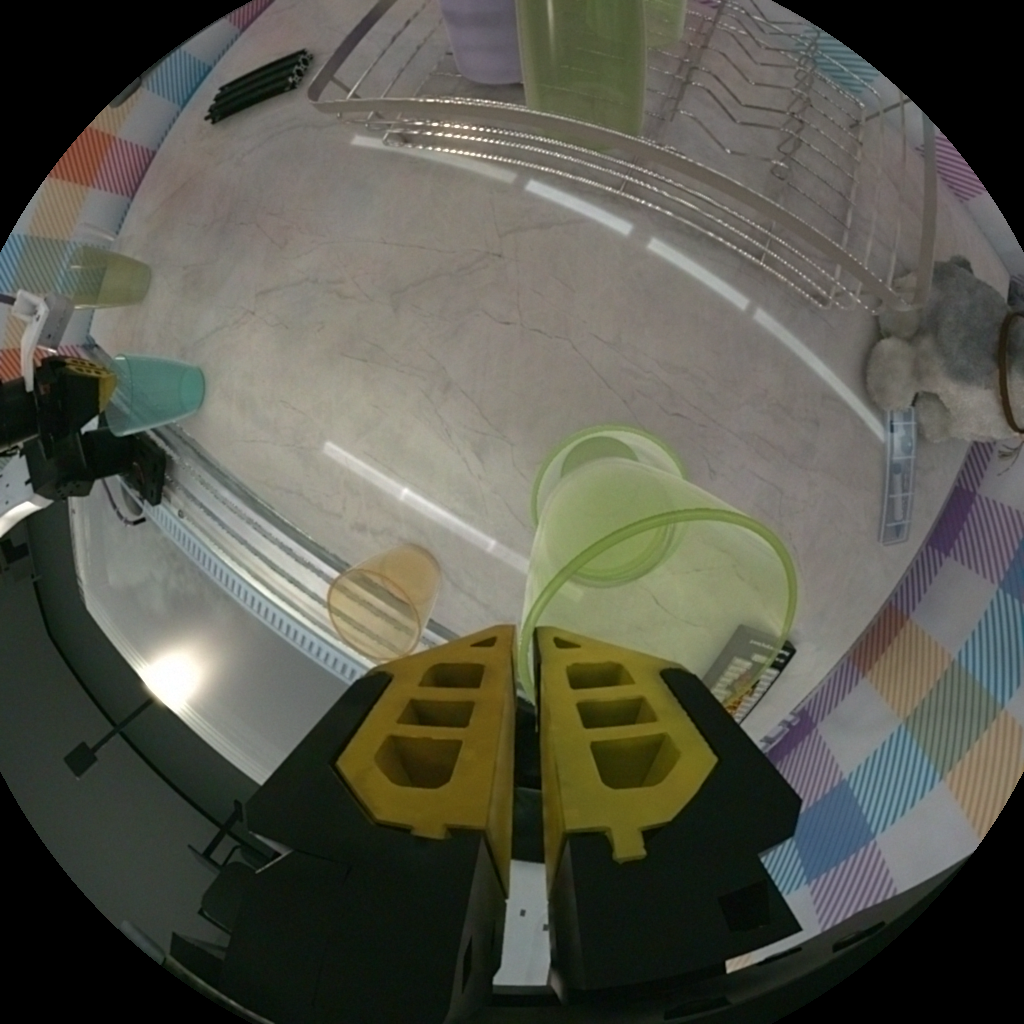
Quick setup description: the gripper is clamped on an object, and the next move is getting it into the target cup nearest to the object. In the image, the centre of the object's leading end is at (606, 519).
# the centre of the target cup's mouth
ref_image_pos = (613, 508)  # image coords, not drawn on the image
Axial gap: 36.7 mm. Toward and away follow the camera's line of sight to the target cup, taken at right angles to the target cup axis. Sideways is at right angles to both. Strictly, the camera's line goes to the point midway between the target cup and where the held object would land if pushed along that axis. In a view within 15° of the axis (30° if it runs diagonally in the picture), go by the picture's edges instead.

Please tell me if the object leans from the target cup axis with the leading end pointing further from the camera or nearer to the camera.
nearer
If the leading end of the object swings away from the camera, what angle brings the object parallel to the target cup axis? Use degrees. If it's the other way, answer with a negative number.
9.2
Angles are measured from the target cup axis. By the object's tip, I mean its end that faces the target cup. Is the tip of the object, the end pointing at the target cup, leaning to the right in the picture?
No
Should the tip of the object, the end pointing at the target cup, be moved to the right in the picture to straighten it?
Yes
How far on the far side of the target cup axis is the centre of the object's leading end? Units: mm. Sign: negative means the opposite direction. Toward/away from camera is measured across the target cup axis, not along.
-7.4
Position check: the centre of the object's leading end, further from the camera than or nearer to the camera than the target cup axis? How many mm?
7.4 mm nearer
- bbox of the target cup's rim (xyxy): [535, 430, 687, 579]
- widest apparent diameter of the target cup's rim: 153 px
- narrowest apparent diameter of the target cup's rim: 147 px
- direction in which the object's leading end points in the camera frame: [0.01, -0.39, 0.92]
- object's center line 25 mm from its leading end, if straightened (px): (611, 540)
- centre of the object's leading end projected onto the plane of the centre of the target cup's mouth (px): (600, 498)
